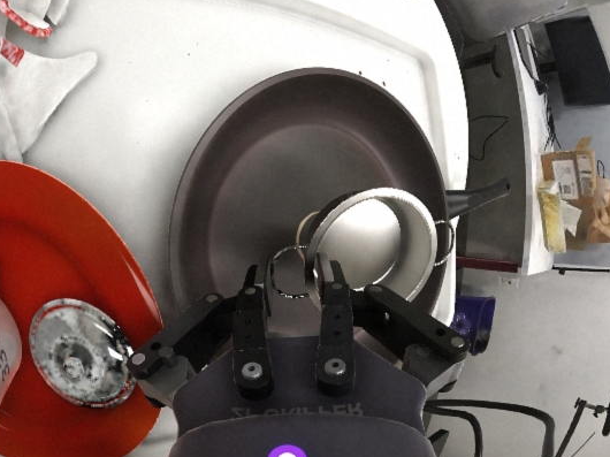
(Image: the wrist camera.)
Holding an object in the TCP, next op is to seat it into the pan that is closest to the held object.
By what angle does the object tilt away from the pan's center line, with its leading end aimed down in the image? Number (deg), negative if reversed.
-16.7

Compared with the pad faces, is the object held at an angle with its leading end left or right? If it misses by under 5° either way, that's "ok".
Left

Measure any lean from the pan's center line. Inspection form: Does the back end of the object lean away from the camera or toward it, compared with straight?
The back end leans 16.8° toward the camera.

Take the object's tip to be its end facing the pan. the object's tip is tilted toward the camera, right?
no

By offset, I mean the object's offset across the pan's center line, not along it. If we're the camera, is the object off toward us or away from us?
toward us

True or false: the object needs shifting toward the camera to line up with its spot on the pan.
False
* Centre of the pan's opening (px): [363, 246]
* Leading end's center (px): [358, 245]
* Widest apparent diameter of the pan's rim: 332 px
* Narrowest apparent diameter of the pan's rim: 266 px
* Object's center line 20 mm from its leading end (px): [369, 255]
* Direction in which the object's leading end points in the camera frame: [-0.28, -0.22, 0.94]
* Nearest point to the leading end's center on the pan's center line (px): [381, 248]
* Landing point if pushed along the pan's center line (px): [339, 243]
